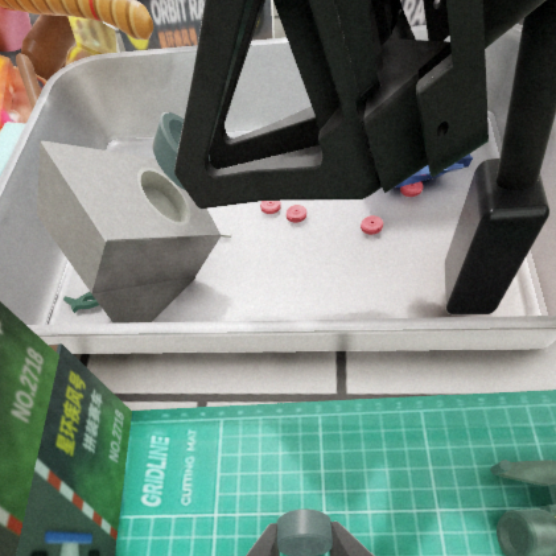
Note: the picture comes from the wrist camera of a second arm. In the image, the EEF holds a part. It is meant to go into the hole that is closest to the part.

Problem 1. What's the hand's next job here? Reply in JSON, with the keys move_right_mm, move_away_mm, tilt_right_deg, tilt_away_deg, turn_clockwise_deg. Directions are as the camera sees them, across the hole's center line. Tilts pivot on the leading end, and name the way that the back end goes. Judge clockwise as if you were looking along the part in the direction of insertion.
{"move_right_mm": 0.0, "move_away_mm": 0.0, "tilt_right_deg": 2, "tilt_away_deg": 0, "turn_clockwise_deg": 0}
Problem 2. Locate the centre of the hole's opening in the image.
(165, 197)
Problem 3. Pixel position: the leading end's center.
(177, 167)
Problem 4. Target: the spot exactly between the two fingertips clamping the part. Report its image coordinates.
(194, 177)
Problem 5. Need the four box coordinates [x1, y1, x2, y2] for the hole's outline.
[140, 170, 187, 221]
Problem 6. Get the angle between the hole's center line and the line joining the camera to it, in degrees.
55
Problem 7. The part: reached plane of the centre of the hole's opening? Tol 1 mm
no
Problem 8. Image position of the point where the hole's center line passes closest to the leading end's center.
(177, 167)
